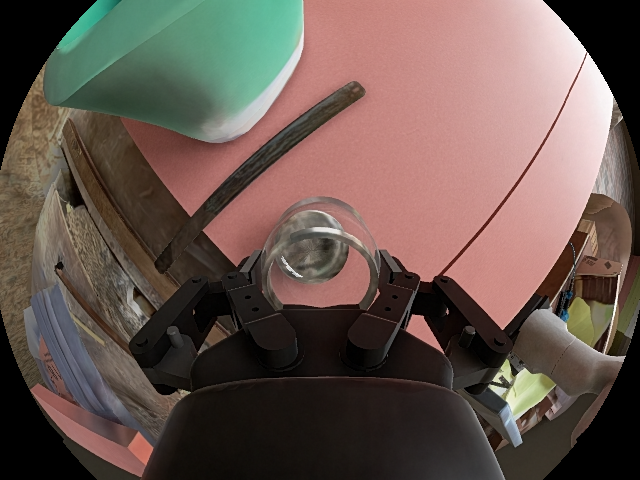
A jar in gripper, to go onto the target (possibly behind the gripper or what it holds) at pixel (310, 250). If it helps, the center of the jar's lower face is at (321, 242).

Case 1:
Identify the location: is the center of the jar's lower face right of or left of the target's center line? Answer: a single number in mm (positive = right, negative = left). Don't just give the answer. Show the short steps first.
Leading end at (321, 242), target at (310, 250)
Gap along the axis ≈ 19.8 mm
Pushed straight on, it lands at (320, 237)
Its miss has a component of 9.8 px right
Scale that way ≈ 1.13 px/mm
Offset = 9.8 / 1.13 = 8.7 mm
Final answer: 8.7

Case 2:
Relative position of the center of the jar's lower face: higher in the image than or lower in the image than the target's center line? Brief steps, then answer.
Leading end at (321, 242), target at (310, 250)
Gap along the axis ≈ 19.8 mm
Pushed straight on, it lands at (320, 237)
Its miss has a component of 12.9 px up in the image
Scale that way ≈ 1.1 px/mm
Offset = 12.9 / 1.1 = 11.7 mm
Final answer: Higher

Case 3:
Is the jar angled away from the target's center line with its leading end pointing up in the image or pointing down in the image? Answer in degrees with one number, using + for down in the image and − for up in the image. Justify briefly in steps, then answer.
Leading end at (321, 242)
50 mm back along its center line: (320, 275)
If it were straight, that would be at (323, 260)
The difference has a component of 15.2 px down in the image
At about 1.6 px/mm, that's 15.2 / 1.6 = 9.5 mm
Its tail end leans asin(9.5 / 50) = 11° that way, so its leading end points up in the image
Final answer: -11
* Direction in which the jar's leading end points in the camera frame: [0.01, -0.38, 0.92]
